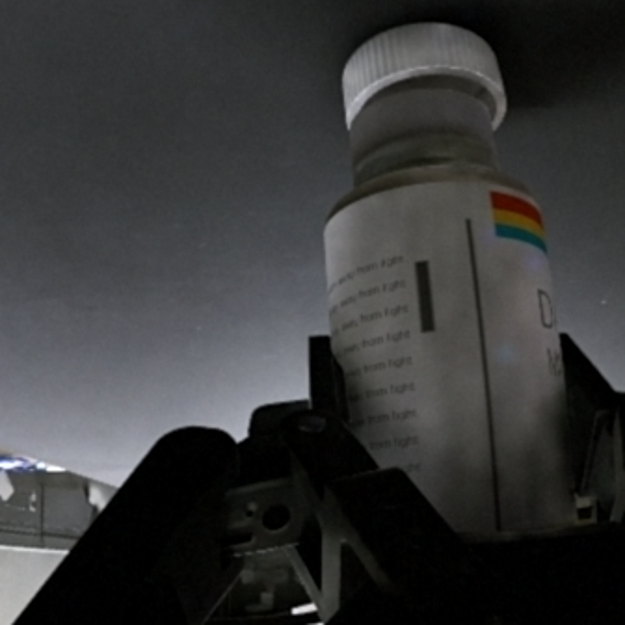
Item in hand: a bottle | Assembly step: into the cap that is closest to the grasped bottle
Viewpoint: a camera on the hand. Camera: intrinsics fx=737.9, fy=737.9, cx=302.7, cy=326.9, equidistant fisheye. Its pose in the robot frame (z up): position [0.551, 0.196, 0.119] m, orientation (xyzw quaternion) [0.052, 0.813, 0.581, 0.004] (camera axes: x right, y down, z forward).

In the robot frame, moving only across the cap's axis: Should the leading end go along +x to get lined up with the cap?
No

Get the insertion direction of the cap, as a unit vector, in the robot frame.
[0.00, 0.00, -1.00]
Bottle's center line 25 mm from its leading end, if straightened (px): (433, 216)
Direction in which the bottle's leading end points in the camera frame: [-0.05, -0.97, 0.25]

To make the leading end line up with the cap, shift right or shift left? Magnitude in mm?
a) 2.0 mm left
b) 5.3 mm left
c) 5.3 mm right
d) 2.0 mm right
d

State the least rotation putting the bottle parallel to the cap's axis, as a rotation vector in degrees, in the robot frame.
[5, -1, 0]
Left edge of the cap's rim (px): (357, 128)

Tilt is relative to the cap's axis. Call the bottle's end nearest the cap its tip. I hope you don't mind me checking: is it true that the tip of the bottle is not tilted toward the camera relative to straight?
No

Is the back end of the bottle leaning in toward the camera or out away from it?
away
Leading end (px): (420, 126)
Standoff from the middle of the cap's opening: 2.7 mm
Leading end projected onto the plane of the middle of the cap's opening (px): (418, 117)

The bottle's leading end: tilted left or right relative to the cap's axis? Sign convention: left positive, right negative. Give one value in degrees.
-1

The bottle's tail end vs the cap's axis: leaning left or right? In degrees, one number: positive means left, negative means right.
+1
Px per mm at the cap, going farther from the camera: 2.3
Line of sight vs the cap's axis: 56°
